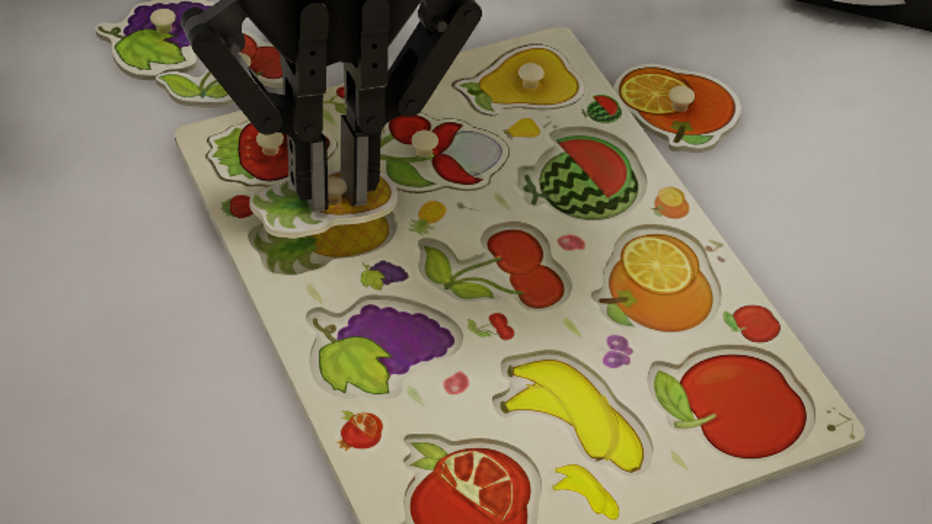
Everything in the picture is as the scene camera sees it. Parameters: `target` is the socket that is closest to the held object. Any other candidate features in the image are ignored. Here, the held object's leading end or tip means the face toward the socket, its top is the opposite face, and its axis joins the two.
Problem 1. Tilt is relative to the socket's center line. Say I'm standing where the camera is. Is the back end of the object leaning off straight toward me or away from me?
Away
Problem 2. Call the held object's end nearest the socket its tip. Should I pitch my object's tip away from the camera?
Yes.
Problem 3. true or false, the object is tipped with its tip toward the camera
true
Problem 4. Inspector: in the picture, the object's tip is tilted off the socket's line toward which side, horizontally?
Left
